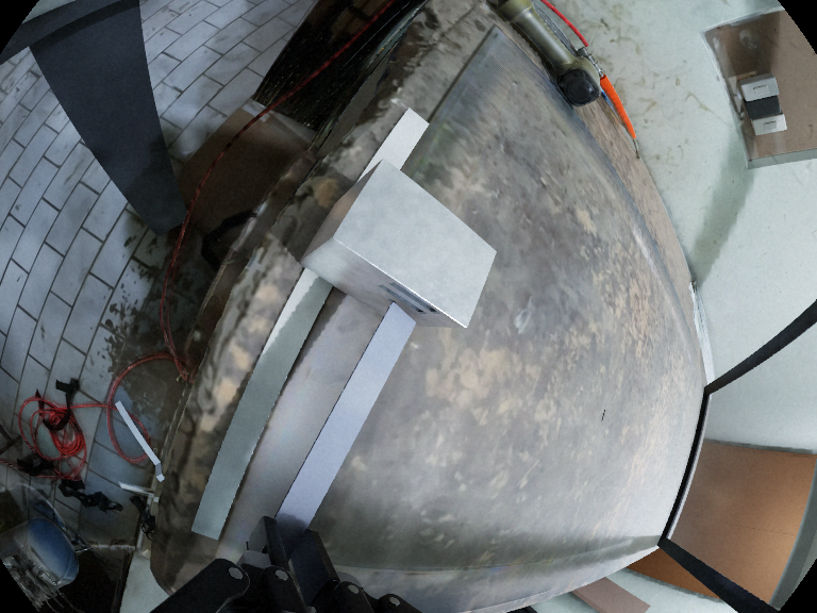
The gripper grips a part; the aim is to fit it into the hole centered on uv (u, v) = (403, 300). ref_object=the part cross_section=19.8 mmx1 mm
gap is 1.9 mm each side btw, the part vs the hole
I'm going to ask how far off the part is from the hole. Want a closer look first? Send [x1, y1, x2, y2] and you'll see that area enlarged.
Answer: [320, 220, 520, 420]
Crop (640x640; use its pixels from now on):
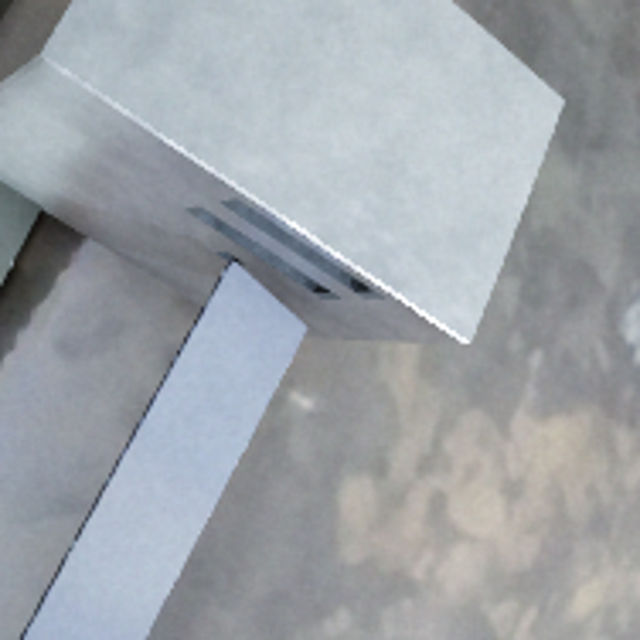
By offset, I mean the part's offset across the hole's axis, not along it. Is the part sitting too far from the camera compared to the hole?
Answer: Yes
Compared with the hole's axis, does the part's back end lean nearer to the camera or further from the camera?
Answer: Nearer
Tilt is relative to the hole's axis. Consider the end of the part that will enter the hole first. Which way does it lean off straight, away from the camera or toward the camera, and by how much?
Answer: Away from the camera, 5°
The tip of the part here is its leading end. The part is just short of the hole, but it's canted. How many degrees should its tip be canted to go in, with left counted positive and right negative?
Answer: +3°
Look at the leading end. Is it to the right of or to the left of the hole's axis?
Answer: Right
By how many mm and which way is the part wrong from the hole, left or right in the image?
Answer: 3.3 mm right
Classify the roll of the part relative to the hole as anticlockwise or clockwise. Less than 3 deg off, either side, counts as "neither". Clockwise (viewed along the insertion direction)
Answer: Clockwise
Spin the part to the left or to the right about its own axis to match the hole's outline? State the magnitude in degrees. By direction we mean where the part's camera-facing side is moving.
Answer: 12 deg left
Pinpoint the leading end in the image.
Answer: [269, 294]
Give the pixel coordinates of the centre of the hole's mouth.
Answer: [265, 255]
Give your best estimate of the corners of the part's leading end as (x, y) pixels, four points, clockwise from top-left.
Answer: [229, 259], [233, 259], [307, 327], [303, 326]
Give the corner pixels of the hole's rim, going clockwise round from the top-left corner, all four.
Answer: [196, 216], [211, 213], [331, 292], [314, 293]
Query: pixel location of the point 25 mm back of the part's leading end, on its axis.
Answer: [196, 429]
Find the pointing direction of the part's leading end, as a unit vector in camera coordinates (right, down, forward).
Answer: [0.44, -0.82, 0.35]
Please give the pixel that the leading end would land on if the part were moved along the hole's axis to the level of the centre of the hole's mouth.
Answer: [276, 280]
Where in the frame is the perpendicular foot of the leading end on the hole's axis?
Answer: [257, 270]
